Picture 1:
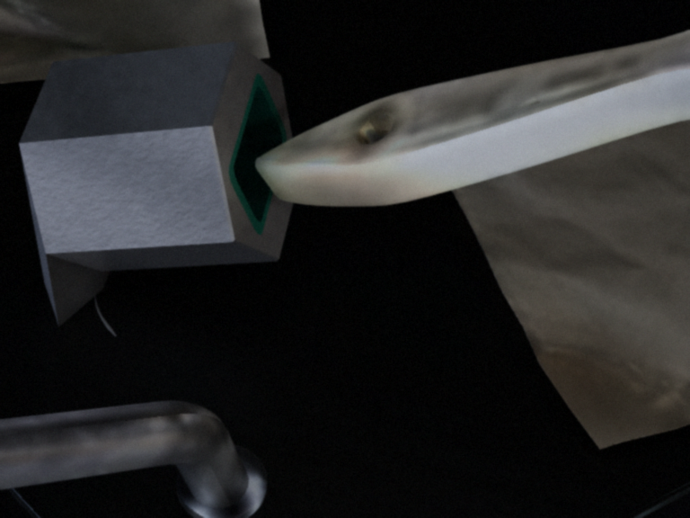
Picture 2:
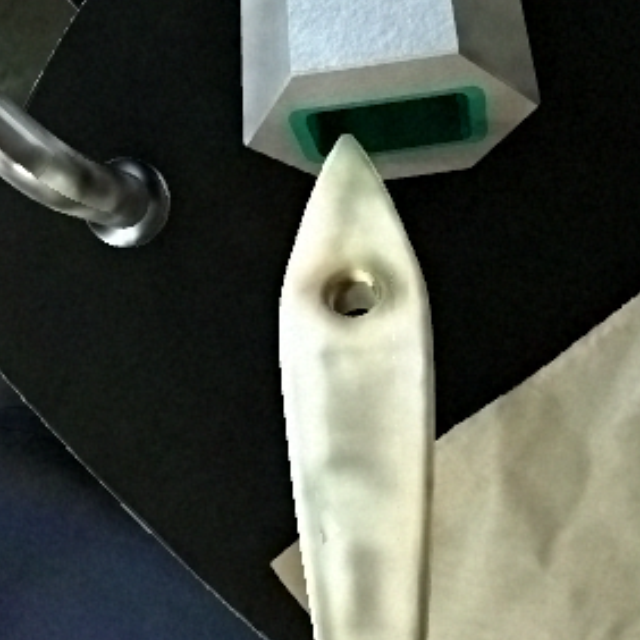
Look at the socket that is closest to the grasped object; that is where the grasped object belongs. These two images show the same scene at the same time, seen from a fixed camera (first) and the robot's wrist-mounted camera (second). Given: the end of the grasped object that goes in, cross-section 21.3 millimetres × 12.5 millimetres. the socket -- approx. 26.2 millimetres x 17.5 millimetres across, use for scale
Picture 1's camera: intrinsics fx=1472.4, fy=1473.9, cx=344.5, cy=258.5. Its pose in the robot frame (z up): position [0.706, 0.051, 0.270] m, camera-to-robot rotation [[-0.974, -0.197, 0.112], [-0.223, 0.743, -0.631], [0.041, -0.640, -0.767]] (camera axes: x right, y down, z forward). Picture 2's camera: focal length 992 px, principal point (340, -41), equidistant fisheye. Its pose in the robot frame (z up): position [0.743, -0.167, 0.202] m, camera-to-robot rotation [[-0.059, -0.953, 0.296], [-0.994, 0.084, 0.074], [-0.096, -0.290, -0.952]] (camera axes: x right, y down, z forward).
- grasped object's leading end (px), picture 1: (267, 180)
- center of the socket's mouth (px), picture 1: (259, 153)
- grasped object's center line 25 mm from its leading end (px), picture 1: (370, 154)
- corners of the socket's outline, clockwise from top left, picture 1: (258, 81), (283, 137), (260, 226), (232, 171)
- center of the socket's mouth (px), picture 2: (391, 127)
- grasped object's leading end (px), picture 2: (349, 152)
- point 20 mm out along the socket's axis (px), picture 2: (403, 242)
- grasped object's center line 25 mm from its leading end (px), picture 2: (356, 286)
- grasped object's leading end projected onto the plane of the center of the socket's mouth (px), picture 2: (348, 135)
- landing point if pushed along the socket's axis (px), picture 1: (253, 181)

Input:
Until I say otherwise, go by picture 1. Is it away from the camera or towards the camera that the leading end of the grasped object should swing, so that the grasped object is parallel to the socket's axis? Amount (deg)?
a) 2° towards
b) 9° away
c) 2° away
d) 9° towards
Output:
d

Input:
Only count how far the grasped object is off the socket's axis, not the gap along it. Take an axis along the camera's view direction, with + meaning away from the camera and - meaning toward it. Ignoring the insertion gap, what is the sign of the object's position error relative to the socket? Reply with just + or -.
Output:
-

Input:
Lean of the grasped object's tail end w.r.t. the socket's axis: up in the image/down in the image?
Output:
up

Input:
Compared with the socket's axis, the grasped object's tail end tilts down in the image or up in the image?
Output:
up

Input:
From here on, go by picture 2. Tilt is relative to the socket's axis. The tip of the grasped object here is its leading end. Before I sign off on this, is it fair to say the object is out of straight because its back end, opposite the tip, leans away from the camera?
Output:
No

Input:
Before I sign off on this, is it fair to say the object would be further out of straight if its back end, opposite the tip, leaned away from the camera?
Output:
No
